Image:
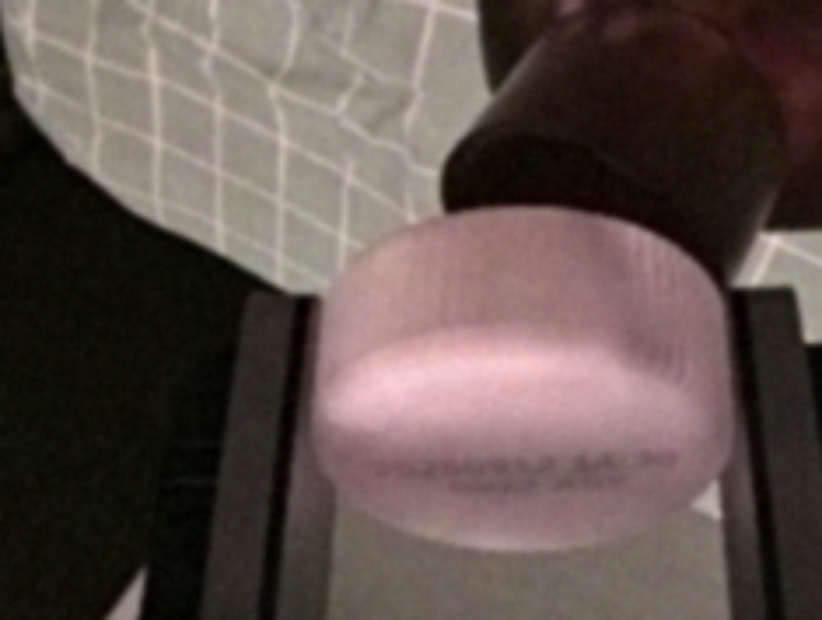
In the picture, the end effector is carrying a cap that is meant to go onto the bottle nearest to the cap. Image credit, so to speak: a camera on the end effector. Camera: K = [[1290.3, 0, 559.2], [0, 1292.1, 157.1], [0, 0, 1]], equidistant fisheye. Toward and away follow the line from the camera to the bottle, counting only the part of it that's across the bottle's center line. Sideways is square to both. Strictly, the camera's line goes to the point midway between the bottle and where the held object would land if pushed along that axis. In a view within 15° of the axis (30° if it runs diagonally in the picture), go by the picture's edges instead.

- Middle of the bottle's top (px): (577, 246)
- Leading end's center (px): (522, 332)
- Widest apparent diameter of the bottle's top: 313 px
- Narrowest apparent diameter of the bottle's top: 188 px
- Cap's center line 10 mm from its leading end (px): (522, 416)
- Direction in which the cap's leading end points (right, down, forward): [-0.02, -0.75, 0.66]
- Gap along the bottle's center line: 1.33 cm
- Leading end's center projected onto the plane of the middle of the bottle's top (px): (578, 244)
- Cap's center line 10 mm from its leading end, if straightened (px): (476, 404)
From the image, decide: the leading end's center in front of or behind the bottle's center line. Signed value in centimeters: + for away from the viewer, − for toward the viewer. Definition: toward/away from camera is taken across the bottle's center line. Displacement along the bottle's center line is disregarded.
-0.04
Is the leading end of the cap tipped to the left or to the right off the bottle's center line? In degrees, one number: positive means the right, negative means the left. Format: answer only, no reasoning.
-26
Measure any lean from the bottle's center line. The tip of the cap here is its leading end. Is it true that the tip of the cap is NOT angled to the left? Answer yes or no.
no
